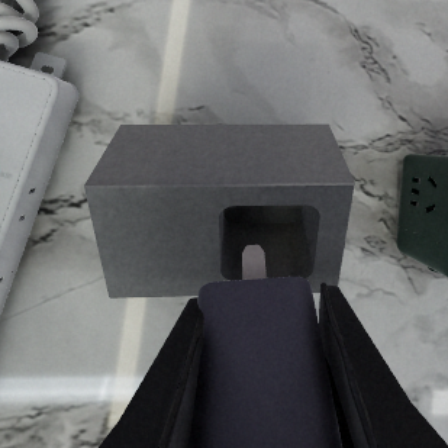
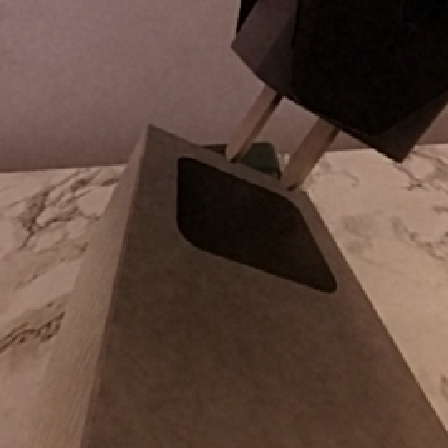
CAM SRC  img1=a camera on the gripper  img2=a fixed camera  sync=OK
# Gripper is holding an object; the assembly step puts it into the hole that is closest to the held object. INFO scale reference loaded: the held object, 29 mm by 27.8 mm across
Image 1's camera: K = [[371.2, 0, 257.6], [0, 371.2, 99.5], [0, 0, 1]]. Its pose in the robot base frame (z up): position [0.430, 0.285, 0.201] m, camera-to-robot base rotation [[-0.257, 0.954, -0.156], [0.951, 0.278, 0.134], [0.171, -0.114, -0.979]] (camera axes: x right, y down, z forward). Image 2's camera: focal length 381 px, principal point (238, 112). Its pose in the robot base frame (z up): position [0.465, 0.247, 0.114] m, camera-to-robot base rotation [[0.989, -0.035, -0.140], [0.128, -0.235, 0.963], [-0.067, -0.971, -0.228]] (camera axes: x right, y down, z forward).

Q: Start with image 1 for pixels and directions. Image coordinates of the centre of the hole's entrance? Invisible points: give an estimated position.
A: (268, 245)
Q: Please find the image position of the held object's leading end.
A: (253, 260)
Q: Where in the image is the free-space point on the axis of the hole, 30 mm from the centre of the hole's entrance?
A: (276, 335)
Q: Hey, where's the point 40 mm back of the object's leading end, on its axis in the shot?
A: (262, 430)
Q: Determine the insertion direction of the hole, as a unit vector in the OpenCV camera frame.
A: [-0.04, -0.43, 0.90]
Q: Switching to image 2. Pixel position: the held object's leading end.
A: (258, 172)
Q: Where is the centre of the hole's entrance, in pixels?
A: (250, 216)
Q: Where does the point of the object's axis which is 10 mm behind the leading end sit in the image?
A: (288, 128)
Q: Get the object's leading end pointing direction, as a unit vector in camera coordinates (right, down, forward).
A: [-0.53, 0.82, 0.20]
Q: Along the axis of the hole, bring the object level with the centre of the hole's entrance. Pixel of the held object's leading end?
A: (228, 222)
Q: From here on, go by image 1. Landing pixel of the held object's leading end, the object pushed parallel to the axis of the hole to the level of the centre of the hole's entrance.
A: (252, 231)
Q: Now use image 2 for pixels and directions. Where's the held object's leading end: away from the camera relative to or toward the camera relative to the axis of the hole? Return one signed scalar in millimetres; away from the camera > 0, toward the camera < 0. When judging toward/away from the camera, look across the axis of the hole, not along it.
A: -7.5
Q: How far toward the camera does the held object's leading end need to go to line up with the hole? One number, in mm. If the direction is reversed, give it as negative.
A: -7.5
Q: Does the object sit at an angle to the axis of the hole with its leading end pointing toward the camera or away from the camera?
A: Toward
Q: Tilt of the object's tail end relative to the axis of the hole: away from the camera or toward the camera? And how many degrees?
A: Away, 2°
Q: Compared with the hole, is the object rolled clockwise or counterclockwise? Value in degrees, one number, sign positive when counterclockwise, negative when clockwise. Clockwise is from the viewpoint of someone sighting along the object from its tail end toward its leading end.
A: 3
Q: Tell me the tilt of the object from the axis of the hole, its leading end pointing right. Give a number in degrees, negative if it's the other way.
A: -3
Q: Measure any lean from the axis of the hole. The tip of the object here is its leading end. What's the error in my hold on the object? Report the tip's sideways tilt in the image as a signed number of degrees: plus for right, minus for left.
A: -3°
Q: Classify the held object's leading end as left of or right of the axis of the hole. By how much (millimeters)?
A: Left, 3.1 mm
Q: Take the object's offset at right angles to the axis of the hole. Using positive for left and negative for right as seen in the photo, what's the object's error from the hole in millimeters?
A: +3.1 mm
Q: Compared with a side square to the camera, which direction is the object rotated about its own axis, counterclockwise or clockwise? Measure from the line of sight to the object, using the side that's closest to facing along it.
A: Counterclockwise
